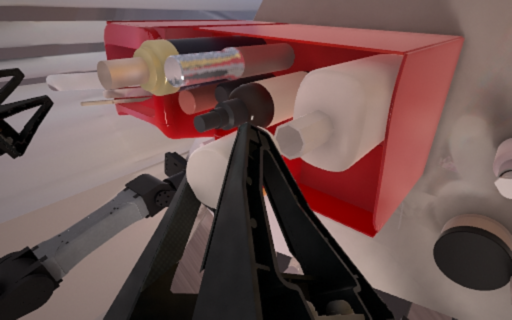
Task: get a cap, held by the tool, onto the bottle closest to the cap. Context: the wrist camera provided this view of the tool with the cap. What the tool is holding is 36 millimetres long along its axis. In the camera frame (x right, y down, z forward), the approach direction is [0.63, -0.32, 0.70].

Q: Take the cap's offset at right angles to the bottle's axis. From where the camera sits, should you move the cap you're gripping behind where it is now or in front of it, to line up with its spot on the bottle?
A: Behind
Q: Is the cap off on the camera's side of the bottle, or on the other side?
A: the camera's side
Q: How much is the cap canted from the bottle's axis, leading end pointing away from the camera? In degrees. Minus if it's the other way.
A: 13
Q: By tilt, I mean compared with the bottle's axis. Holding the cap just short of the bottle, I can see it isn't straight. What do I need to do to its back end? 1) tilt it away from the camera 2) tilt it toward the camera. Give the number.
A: 1
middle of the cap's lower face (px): (255, 152)
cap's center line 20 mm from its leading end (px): (233, 166)
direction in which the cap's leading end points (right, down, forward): [0.45, -0.30, 0.84]
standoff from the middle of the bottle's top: 28.1 mm
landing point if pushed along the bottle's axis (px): (289, 136)
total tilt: 13°
